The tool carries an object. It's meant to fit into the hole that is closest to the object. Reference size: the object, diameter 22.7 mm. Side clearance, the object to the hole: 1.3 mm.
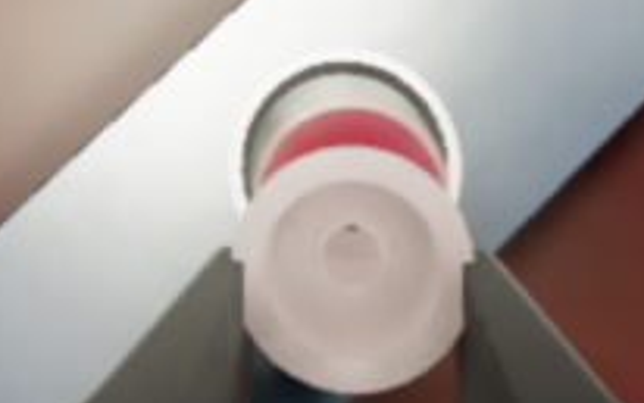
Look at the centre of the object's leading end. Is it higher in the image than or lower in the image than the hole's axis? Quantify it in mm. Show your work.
Lower end at (351, 189), hole at (344, 164)
Gap along the axis ≈ 5.6 mm
Pushed straight in, it lands at (350, 190)
Its miss has a component of 25.4 px toward the bottom of the picture
Scale that way ≈ 8.48 px/mm
Offset = 25.4 / 8.48 = 3.0 mm
So: lower, 3.0 mm
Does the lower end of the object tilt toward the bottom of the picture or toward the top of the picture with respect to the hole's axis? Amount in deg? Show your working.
Lower end at (351, 189)
20 mm back along its center line: (352, 244)
If it were straight, that would be at (353, 188)
The difference has a component of 56.7 px toward the bottom of the picture
At about 10.51 px/mm, that's 56.7 / 10.51 = 5.4 mm
Its top leans asin(5.4 / 20) = 16° that way, so its lower end points toward the top of the picture
So: up, 16 degrees
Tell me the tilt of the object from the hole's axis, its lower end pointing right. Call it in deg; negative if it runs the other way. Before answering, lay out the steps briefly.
Lower end at (351, 189)
20 mm back along its center line: (352, 244)
If it were straight, that would be at (353, 188)
The difference has a component of 2.8 px left
At about 10.07 px/mm, that's 2.8 / 10.07 = 0.3 mm
Its top leans asin(0.3 / 20) = 1° that way, so its lower end points right
So: 1
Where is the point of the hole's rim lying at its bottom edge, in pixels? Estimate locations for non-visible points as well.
(346, 275)
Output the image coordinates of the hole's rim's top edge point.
(342, 60)
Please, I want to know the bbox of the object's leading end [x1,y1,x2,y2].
[254, 92, 449, 287]
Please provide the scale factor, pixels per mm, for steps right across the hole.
8.2
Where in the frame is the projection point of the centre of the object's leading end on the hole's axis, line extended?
(344, 163)
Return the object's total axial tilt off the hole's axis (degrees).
16 degrees
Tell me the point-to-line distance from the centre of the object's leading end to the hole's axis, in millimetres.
3.1 mm
